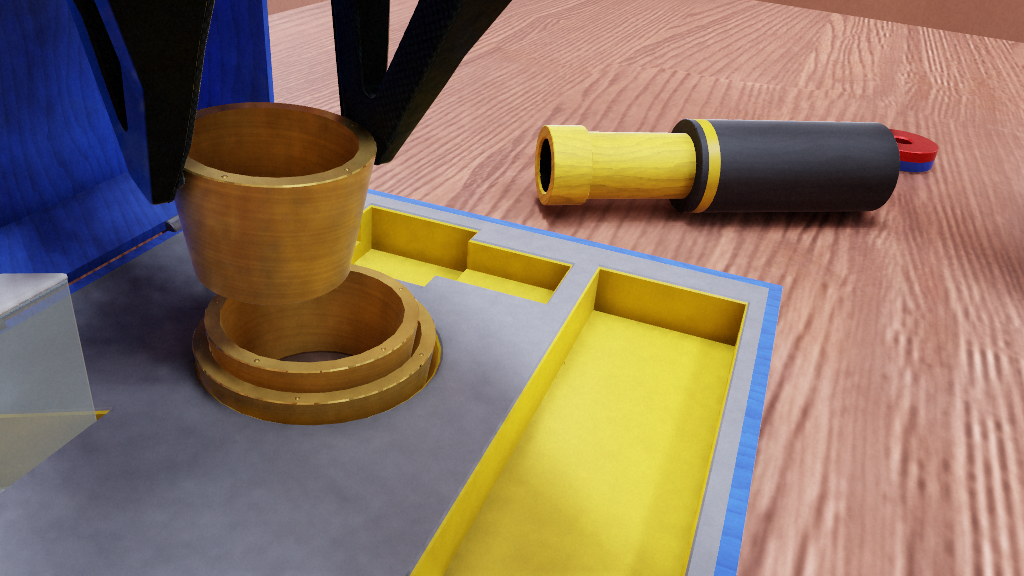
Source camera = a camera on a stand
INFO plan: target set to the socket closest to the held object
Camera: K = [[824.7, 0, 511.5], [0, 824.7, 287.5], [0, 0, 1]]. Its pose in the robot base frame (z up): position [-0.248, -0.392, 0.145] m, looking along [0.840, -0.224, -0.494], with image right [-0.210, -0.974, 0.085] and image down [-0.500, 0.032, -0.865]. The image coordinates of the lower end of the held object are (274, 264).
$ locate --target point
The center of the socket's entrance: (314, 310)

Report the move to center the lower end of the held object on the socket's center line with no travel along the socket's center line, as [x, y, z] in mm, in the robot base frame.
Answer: [4.0, -8.4, 0.0]

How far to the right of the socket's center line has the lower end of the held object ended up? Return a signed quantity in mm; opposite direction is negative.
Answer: -8.6

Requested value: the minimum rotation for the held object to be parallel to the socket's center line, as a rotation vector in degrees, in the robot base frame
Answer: [-2, 3, 0]

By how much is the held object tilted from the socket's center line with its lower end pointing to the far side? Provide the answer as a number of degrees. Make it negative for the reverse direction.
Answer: 3

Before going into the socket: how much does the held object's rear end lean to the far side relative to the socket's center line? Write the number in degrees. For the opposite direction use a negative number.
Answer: -3

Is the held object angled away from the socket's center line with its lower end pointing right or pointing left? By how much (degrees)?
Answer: Left, 2°

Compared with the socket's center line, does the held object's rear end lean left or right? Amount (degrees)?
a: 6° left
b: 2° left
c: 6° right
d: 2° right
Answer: d

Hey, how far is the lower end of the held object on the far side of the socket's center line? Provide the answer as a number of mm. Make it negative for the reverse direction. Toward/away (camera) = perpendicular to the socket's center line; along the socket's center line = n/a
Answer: -3.7

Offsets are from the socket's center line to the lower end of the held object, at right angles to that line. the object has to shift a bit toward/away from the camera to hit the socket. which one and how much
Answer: away, 3.7 mm

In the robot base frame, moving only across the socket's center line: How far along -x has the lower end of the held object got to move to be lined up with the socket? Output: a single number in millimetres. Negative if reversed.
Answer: -4.0

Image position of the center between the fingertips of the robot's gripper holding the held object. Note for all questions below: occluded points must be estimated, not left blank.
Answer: (267, 165)

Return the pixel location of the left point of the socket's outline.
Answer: (219, 315)

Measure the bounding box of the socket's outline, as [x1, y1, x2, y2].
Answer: [220, 267, 403, 361]

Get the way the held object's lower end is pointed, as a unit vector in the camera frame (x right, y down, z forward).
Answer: [-0.13, 0.84, 0.53]

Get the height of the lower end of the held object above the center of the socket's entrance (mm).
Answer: 15.1 mm

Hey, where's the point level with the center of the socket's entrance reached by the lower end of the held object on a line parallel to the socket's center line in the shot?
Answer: (277, 320)

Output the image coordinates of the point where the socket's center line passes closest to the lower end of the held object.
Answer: (312, 255)

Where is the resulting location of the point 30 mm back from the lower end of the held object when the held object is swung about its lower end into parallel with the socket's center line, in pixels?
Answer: (265, 137)

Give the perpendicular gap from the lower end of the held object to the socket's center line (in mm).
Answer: 9.3 mm
